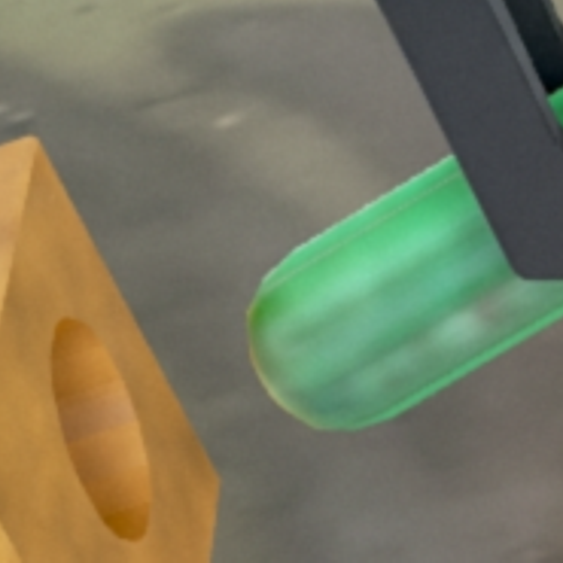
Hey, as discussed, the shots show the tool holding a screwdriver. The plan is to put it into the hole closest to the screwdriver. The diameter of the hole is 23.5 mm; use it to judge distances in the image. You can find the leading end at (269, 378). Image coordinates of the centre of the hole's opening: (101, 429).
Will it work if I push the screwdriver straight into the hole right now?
No. Swing the screwdriver's back end 12.4° down in the image, pivoting on its leading end. Then push it straight in.
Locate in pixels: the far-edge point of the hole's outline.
(136, 417)
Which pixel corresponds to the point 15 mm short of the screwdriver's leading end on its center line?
(393, 304)
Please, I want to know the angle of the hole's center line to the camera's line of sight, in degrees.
71.6
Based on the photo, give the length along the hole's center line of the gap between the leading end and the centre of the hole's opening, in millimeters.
18
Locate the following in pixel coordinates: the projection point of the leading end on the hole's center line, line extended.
(269, 374)
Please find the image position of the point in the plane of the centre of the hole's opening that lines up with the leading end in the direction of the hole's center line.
(101, 432)
